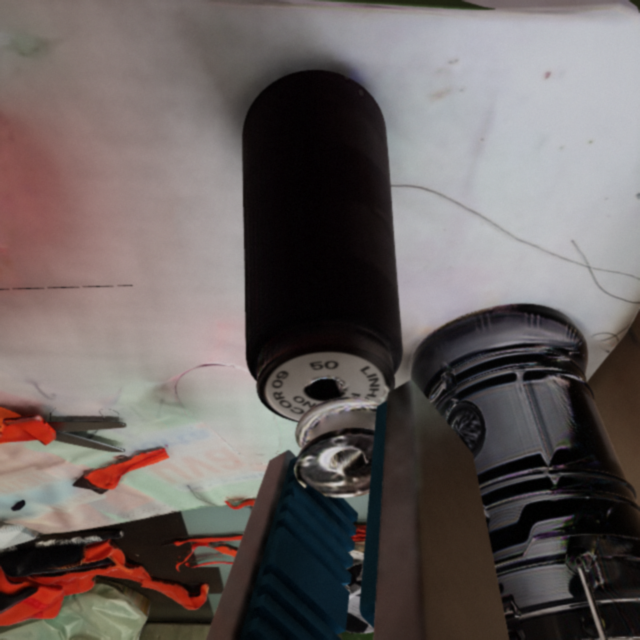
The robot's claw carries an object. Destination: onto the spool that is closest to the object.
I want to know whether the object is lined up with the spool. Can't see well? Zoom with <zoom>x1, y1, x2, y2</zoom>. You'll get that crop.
<zoom>190, 270, 500, 580</zoom>
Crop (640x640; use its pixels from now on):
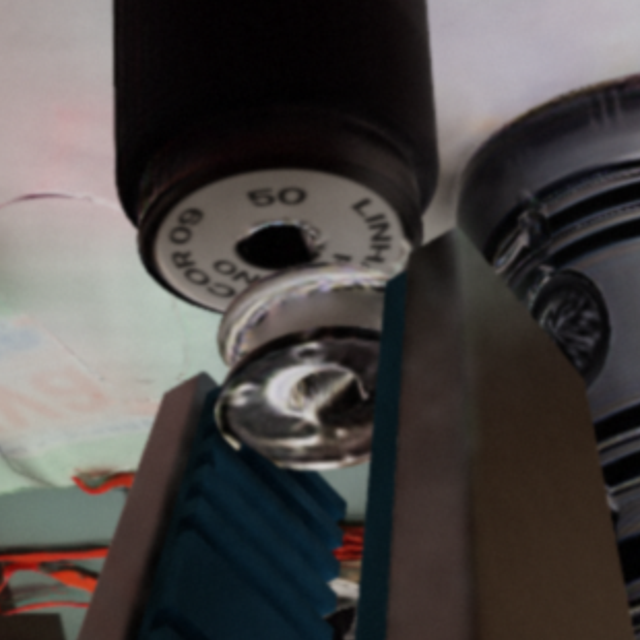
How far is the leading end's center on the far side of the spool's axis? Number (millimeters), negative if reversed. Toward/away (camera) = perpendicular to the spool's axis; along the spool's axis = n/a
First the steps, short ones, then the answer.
Leading end at [318, 328], spool at [280, 245]
Gap along the axis ≈ 11.5 mm
Pushed straight on, it lands at [313, 237]
Its miss has a component of 6.7 px toward the camera
Scale that way ≈ 5.2 px/mm
Offset = 6.7 / 5.2 = 1.3 mm
Answer: -1.3
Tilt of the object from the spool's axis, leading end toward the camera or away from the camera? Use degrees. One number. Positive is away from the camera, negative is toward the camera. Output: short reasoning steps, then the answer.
If it were straight, the object would be seen about 60° from end-on
It's seen about 52° from end-on
Its rear end leans 60 - 52 = 8° toward the camera, so its leading end points away from the camera
Answer: +8
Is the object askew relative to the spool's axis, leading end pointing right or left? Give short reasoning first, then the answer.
Leading end at [318, 328]
10 mm back along its center line: [329, 411]
If it were straight, that would be at [323, 418]
The difference has a component of 5.9 px right
At about 10.29 px/mm, that's 5.9 / 10.29 = 0.6 mm
Its rear end leans asin(0.6 / 10) = 3° that way, so its leading end points left
Answer: Left
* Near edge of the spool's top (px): [274, 154]
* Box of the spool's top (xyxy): [137, 155, 423, 320]
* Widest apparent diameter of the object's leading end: 204 px
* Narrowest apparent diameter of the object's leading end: 128 px
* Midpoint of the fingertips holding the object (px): [366, 394]
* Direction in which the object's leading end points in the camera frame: [-0.07, -0.65, 0.76]
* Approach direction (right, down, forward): [-0.02, -0.75, 0.67]
